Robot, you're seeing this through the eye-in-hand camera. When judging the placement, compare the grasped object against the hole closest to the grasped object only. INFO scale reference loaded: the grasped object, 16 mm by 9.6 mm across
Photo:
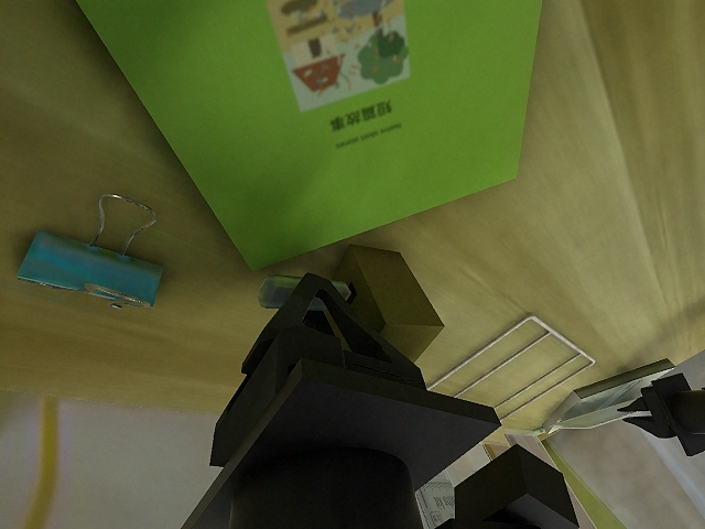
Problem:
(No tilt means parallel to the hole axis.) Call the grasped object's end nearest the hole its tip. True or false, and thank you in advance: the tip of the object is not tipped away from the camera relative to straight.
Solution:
False
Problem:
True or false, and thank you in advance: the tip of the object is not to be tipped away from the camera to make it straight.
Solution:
True
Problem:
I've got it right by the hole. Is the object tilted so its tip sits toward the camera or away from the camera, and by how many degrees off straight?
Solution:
Tip away from the camera, 10.3°
